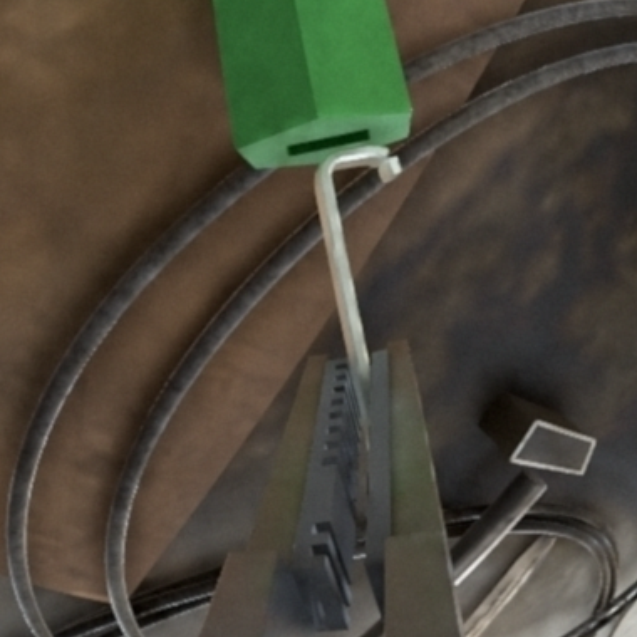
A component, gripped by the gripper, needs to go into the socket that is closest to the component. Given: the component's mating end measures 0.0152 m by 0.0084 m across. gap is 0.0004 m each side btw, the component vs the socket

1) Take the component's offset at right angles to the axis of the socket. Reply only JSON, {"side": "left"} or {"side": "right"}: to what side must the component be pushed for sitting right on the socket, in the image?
{"side": "left"}

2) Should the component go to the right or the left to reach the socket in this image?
The left

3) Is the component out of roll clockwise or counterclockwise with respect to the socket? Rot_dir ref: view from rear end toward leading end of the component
clockwise

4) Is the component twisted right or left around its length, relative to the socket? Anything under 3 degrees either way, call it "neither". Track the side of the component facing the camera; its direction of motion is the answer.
right

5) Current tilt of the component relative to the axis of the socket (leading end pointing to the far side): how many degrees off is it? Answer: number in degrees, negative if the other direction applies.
-1

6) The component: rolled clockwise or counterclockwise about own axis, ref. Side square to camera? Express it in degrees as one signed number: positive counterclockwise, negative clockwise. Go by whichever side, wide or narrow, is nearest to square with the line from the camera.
-11

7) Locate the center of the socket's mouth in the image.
(327, 143)

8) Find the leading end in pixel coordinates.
(351, 151)

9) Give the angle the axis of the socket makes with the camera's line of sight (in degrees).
77 degrees

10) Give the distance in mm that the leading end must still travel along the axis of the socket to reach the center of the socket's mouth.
2.3 mm

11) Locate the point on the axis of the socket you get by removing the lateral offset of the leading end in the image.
(330, 155)

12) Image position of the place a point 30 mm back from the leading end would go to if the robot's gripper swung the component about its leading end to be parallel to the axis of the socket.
(386, 311)

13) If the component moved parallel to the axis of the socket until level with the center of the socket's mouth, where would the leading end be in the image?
(349, 139)
